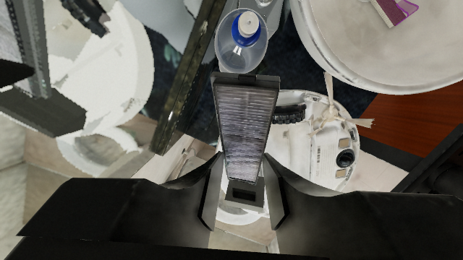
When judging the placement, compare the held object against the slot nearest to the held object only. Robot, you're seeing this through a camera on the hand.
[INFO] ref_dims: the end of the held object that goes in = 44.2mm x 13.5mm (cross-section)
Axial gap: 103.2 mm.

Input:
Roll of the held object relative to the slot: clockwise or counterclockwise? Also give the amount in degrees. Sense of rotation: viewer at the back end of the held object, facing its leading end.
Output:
Clockwise, 1°
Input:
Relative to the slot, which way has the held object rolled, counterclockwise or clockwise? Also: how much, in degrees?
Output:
Clockwise, 1°
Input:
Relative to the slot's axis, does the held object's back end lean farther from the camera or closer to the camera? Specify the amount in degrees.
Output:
0°
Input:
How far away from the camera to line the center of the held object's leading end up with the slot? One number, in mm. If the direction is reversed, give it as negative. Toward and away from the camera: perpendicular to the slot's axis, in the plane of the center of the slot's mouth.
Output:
10.0
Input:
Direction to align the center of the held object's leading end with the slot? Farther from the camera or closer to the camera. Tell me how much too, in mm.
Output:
Farther, 10.0 mm
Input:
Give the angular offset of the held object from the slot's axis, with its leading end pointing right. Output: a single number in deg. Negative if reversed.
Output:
-3
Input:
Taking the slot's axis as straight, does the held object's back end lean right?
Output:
Yes
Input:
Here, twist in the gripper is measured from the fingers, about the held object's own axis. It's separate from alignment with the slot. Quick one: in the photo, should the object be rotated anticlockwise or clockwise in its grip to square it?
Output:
It should be rotated anticlockwise in its grip.
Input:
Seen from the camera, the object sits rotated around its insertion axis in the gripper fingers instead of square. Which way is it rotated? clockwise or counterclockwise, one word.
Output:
clockwise
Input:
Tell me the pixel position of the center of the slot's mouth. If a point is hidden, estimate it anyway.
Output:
(243, 194)
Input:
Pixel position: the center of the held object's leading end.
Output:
(240, 178)
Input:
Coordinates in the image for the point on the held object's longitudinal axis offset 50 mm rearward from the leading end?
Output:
(241, 160)
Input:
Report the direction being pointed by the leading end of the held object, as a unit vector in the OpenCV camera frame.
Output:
[0.04, 0.67, 0.74]
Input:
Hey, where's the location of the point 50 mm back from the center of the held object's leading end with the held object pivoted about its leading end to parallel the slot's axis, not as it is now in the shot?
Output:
(238, 160)
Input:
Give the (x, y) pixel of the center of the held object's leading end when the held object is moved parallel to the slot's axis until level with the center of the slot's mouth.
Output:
(243, 199)
